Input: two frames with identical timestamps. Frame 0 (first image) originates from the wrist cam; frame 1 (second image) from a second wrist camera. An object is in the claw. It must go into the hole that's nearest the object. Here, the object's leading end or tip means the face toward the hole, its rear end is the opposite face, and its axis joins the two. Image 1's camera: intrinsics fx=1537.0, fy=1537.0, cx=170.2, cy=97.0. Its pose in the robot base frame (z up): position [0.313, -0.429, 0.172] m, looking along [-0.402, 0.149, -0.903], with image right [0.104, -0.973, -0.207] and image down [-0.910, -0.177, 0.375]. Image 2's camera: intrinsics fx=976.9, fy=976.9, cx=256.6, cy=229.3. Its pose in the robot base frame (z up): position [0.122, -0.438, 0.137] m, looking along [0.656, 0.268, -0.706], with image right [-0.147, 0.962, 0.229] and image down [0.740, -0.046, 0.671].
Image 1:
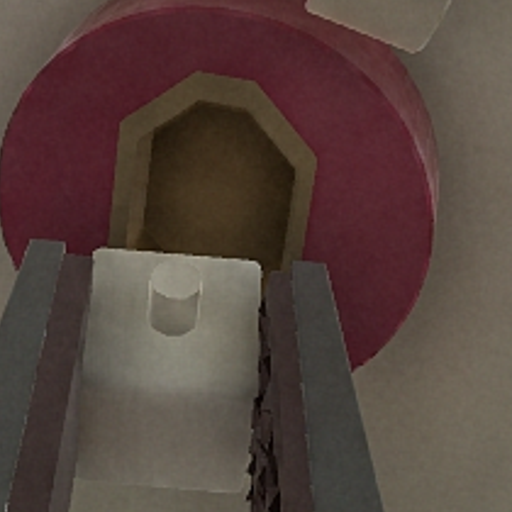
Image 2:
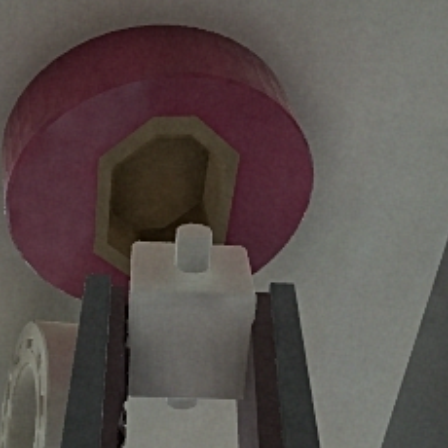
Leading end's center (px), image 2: (186,291)
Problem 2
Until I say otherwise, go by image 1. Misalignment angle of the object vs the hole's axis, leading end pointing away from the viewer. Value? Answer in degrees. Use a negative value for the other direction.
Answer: -16
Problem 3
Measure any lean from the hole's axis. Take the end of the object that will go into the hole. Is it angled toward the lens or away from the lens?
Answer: Toward the lens
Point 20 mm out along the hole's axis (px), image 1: (172,303)
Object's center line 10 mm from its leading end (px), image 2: (188,323)
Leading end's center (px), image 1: (172,304)
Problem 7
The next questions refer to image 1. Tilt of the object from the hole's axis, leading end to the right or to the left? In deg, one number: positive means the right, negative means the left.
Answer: -14
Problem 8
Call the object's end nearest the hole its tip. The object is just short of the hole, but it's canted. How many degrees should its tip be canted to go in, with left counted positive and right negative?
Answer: -14°
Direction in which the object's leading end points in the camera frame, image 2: [-0.10, -0.39, 0.91]
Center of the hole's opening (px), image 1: (207,218)
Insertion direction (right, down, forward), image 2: [-0.23, -0.67, 0.71]
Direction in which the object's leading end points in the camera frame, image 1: [0.06, -0.67, 0.74]
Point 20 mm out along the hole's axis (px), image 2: (186,289)
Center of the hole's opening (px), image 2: (165,204)
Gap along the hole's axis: 20.4 mm
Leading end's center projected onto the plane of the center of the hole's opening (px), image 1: (208,217)
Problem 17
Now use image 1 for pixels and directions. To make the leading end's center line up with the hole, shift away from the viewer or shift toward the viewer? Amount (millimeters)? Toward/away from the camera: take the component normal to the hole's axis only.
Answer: 0.2 mm away
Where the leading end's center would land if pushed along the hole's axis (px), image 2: (164,205)
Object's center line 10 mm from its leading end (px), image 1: (166,381)
